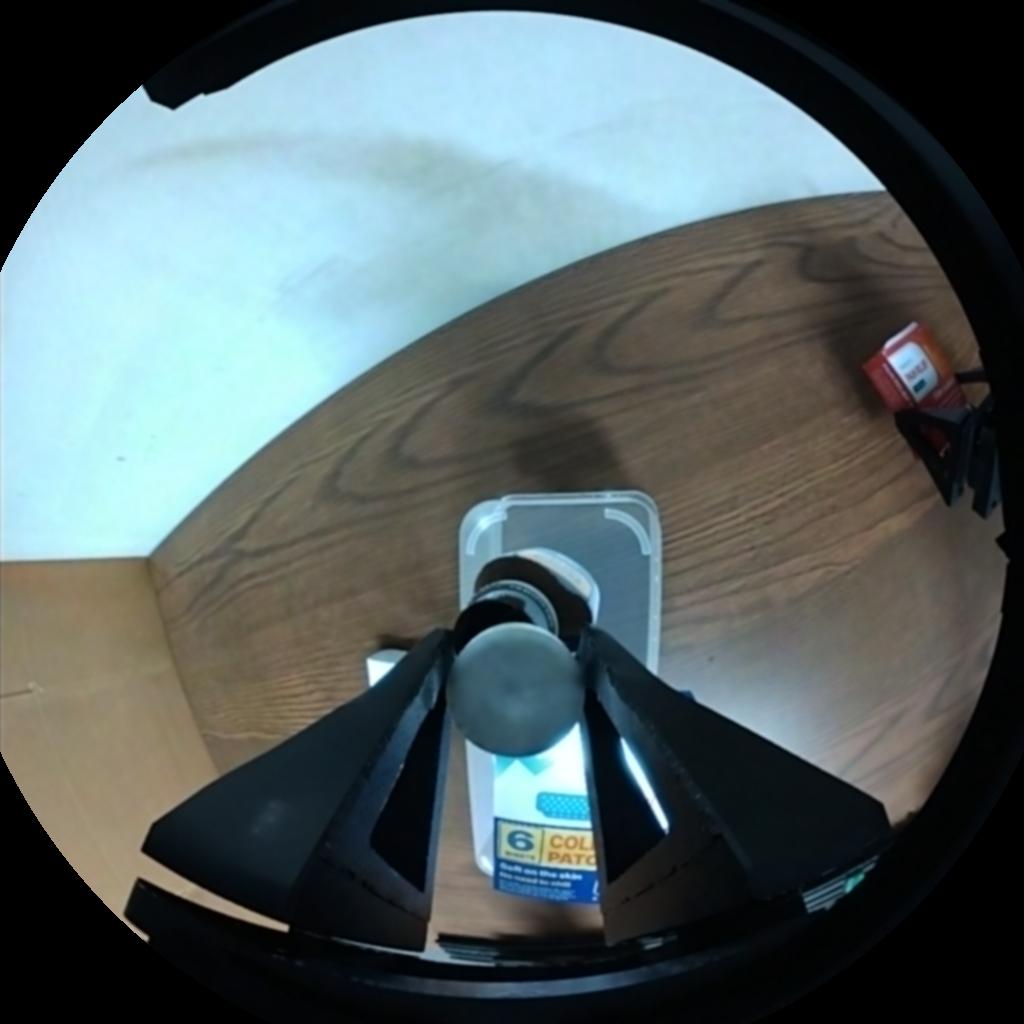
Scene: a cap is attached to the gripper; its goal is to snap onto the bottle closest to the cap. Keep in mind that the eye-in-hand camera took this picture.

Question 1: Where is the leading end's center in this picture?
(515, 682)

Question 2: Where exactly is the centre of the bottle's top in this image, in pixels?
(493, 643)

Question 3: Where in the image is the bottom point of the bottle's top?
(493, 685)

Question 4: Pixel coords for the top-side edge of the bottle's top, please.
(492, 598)

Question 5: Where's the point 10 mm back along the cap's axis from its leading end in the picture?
(515, 691)

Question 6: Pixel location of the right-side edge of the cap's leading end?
(576, 684)

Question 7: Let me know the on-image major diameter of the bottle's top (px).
92

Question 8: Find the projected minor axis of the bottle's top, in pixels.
82

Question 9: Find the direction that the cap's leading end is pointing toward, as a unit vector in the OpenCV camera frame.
[0.01, 0.23, 0.97]

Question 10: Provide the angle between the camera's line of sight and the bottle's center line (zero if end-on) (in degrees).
25

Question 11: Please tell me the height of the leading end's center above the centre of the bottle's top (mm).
9.0

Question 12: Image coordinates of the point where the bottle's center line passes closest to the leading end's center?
(481, 653)

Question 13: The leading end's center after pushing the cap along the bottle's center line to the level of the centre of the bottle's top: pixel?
(524, 670)

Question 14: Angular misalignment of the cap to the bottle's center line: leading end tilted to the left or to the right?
Left

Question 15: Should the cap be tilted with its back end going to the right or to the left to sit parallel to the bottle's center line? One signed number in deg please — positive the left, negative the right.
+14

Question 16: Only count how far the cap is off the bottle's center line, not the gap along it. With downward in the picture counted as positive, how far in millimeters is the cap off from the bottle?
+7.0 mm

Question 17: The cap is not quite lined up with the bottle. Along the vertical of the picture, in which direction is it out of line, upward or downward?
Downward

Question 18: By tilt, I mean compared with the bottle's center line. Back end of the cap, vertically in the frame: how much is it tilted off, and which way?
11°, up
